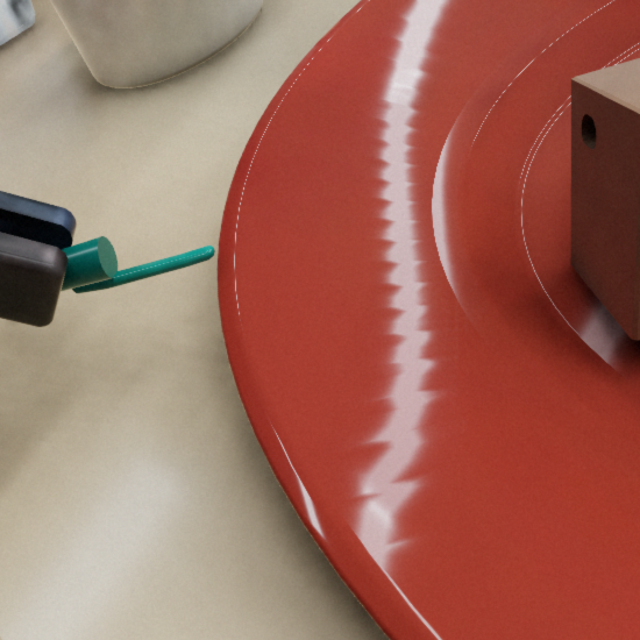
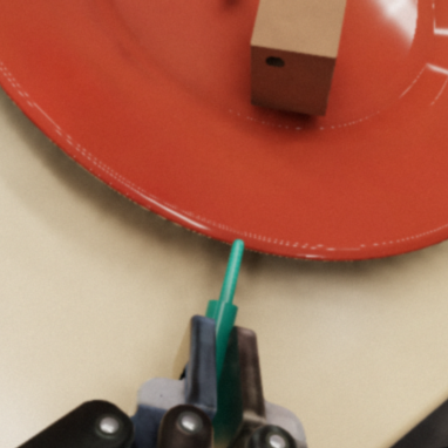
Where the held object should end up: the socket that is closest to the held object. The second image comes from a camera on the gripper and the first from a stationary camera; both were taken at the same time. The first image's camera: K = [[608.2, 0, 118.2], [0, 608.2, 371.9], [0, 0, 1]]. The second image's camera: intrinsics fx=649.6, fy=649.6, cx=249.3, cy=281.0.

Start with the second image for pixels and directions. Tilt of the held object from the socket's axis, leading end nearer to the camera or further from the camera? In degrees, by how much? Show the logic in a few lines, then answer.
Leading end at [239, 240]
30 mm back along its center line: [218, 330]
If it were straight, that would be at [220, 330]
The difference has a component of 0.9 px further from the camera
At about 0.74 px/mm, that's 0.9 / 0.74 = 1.2 mm
Its back end leans asin(1.2 / 30) = 2° that way, so its leading end points nearer to the camera
Final answer: nearer, 2°

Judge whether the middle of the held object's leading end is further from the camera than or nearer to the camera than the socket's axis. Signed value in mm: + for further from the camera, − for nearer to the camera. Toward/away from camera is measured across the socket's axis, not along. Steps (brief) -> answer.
The second image: leading end at [239, 240], socket at [275, 61]
The first image: leading end at [214, 251], socket at [588, 131]
Let g be the gap along the axis, d the offset away from the second image's camera, and s the offset to the right in the second image
s ≈ 0.5 mm
In the second image it looks 54.7 mm out along the axis: 0.8 g + 0.59 d = 54.7
In the first image it looks 4.6 mm across the axis (down is positive): 0.91 d + 0.41 s = 4.6
Solving: g = 64.8 mm, d = 4.8 mm
Final answer: +4.8
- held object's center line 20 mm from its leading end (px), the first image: [128, 274]
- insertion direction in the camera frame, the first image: [0.91, -0.16, -0.40]
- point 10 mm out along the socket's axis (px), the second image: [270, 86]
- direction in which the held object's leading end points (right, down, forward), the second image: [0.21, -0.94, 0.26]
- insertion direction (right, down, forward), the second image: [0.18, -0.93, 0.30]
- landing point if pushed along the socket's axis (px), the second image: [274, 70]
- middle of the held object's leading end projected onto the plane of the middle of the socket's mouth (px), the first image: [588, 160]
